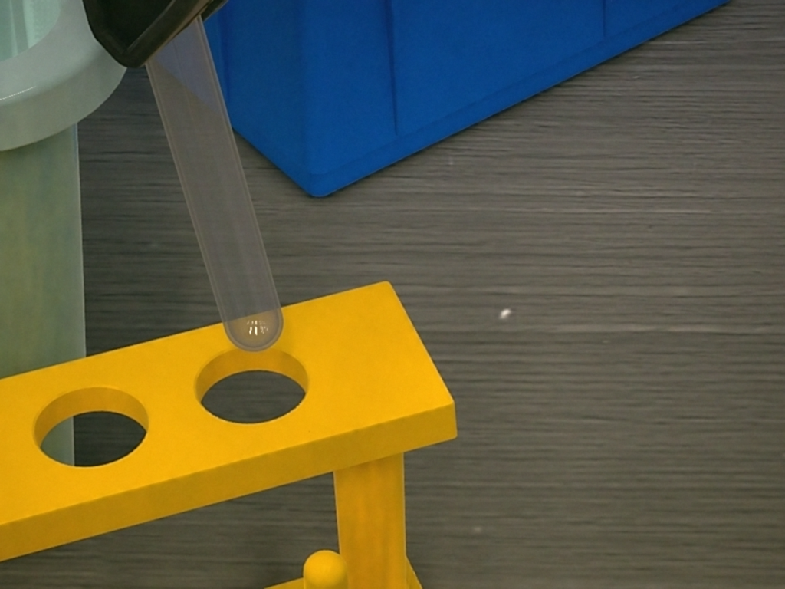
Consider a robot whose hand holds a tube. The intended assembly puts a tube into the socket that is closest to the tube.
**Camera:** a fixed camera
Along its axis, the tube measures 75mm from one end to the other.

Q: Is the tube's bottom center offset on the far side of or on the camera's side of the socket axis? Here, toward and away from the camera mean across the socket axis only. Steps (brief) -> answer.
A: Bottom at (260, 346), socket at (252, 383)
Gap along the axis ≈ 4.6 mm
Pushed straight in, it lands at (262, 364)
Its miss has a component of 18.1 px away from the camera
Scale that way ≈ 3.54 px/mm
Offset = 18.1 / 3.54 = 5.1 mm
Final answer: Far side
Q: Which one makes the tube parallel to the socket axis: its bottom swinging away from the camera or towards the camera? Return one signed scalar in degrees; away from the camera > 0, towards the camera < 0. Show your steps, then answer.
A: If it were straight, the tube would be seen about 48° from end-on
It's seen about 57° from end-on
Its top leans 57 - 48 = 9° away from the camera, so its bottom points towards the camera
Final answer: 9
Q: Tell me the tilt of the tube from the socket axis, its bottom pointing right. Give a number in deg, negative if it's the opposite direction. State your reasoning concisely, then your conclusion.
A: Bottom at (260, 346)
50 mm back along its center line: (197, 124)
If it were straight, that would be at (243, 142)
The difference has a component of 45.0 px left
At about 5.52 px/mm, that's 45.0 / 5.52 = 8.2 mm
Its top leans asin(8.2 / 50) = 9° that way, so its bottom points right
Final answer: 9
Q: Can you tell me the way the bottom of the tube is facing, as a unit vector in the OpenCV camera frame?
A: [0.21, 0.82, 0.53]
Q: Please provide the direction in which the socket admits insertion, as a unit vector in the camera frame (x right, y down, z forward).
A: [0.03, 0.75, 0.66]
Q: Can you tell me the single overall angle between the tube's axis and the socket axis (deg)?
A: 13
